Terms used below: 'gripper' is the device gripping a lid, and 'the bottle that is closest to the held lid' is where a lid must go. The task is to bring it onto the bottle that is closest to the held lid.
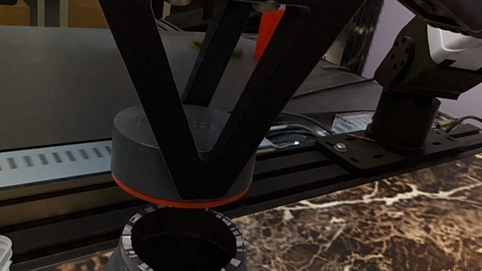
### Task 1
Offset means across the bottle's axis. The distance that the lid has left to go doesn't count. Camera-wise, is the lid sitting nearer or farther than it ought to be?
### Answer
farther
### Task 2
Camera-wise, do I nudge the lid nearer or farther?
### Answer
nearer
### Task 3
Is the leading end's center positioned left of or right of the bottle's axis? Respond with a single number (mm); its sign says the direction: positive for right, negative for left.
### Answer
-4.5
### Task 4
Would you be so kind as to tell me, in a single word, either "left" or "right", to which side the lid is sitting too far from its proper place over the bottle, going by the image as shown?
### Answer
left
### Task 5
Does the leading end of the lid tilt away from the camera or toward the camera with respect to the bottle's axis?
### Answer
Toward
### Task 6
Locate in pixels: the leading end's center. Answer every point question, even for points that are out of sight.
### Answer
(182, 173)
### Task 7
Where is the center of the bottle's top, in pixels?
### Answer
(185, 237)
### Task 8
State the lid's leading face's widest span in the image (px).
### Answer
139 px
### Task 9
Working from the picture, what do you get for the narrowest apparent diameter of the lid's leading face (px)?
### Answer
60 px
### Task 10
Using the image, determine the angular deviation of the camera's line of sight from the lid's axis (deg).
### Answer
64 degrees
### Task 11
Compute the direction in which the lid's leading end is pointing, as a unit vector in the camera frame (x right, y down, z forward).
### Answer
[-0.15, 0.93, 0.34]
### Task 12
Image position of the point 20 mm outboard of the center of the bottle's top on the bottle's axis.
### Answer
(192, 189)
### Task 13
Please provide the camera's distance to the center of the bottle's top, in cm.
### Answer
16.2 cm
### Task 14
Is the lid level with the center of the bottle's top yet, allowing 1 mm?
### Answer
No
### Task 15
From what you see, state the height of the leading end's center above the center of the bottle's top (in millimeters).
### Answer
17.1 mm
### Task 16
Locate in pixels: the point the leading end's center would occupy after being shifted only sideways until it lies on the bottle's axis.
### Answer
(191, 197)
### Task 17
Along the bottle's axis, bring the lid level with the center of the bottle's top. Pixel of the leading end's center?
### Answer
(176, 212)
